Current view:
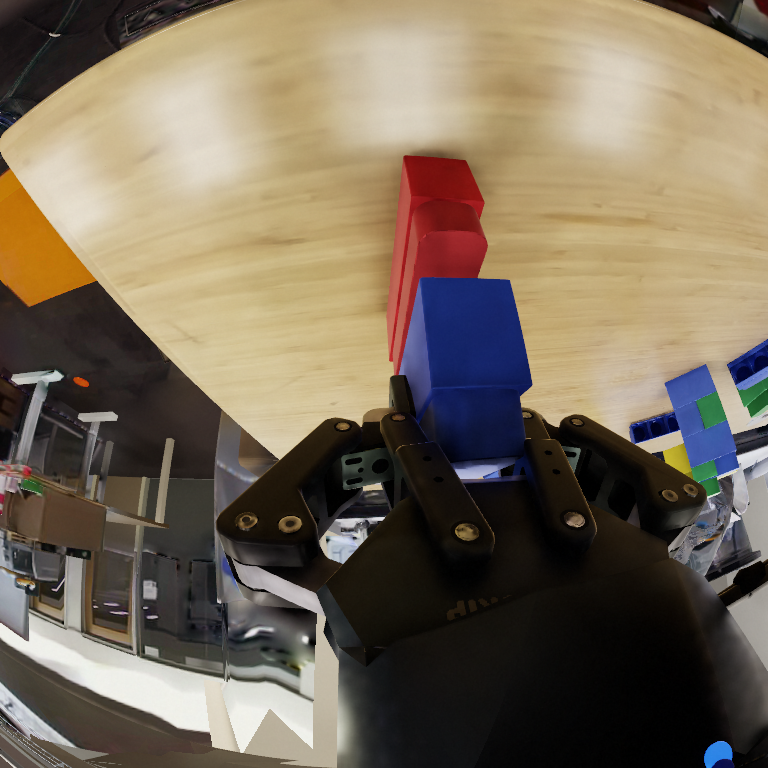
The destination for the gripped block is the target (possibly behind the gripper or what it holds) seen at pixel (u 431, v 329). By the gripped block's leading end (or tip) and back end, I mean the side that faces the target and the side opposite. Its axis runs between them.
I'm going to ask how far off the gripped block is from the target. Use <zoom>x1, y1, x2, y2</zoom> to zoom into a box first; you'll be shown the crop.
<zoom>320, 140, 710, 530</zoom>
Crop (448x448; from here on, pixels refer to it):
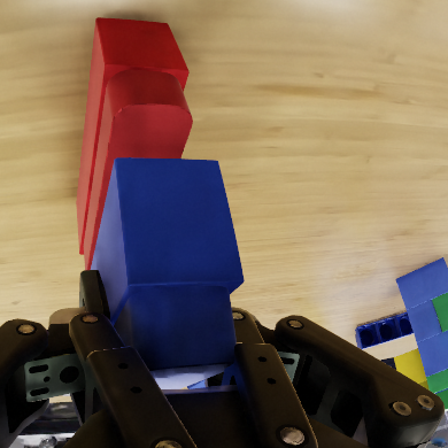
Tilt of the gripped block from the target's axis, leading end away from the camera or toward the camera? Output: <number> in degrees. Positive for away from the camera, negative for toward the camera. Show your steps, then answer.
If it were straight, the gripped block would be seen about 58° from end-on
It's seen about 67° from end-on
Its back end leans 67 - 58 = 9° away from the camera, so its leading end points toward the camera
Answer: -9
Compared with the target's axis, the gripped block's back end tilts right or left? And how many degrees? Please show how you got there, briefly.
Leading end at (132, 248)
30 mm back along its center line: (139, 319)
If it were straight, that would be at (141, 315)
The difference has a component of 1.9 px left
At about 2.6 px/mm, that's 1.9 / 2.6 = 0.7 mm
Its back end leans asin(0.7 / 30) = 1° that way, so its leading end points right
Answer: Left, 1 deg
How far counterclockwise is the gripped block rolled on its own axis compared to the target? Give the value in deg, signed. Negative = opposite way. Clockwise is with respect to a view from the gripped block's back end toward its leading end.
+1
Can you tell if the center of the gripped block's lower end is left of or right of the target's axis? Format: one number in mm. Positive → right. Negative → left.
-0.2
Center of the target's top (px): (128, 217)
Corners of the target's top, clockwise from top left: (114, 102), (199, 108), (135, 284), (83, 285)
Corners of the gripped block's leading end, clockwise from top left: (114, 157), (219, 159), (140, 295), (84, 297)
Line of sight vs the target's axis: 54 deg
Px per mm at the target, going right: 2.3
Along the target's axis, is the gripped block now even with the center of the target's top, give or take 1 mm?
No
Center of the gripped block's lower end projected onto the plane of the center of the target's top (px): (127, 217)
